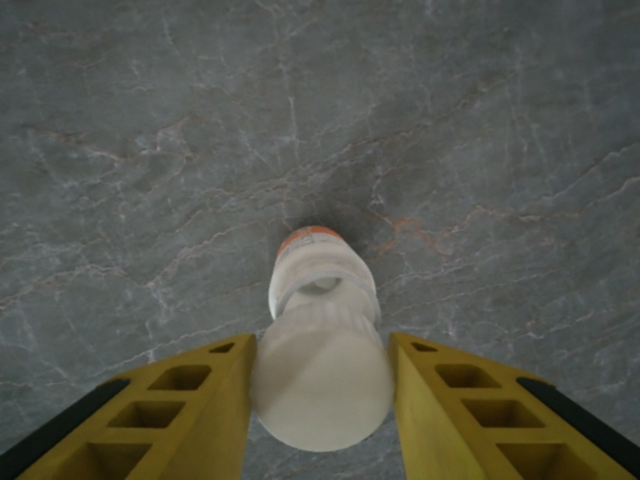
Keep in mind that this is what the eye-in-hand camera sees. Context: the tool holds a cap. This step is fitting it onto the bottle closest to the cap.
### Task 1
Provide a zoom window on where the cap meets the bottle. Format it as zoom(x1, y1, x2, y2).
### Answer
zoom(160, 160, 480, 480)
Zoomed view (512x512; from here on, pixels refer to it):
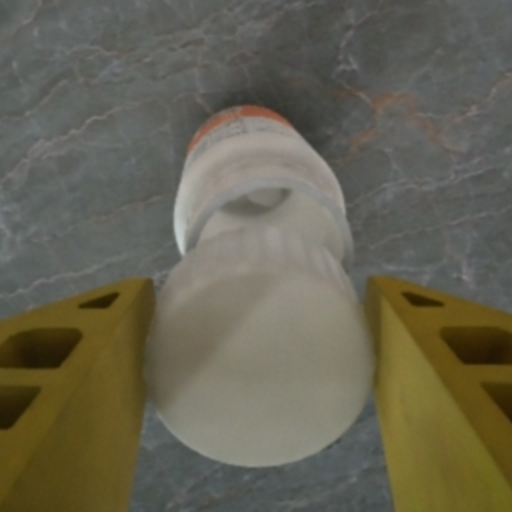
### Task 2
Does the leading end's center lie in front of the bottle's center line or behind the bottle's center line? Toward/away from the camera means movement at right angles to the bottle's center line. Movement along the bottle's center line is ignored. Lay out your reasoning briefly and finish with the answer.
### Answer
Leading end at [257, 320], bottle at [271, 259]
Gap along the axis ≈ 2.7 mm
Pushed straight on, it lands at [256, 312]
Its miss has a component of 49.6 px away from the viewer
Scale that way ≈ 4.36 px/mm
Offset = 49.6 / 4.36 = 11.4 mm
Final answer: Behind
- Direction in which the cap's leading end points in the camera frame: [-0.02, -0.19, 0.98]
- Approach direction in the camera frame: [-0.08, -0.18, 0.98]
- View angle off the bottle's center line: 27°
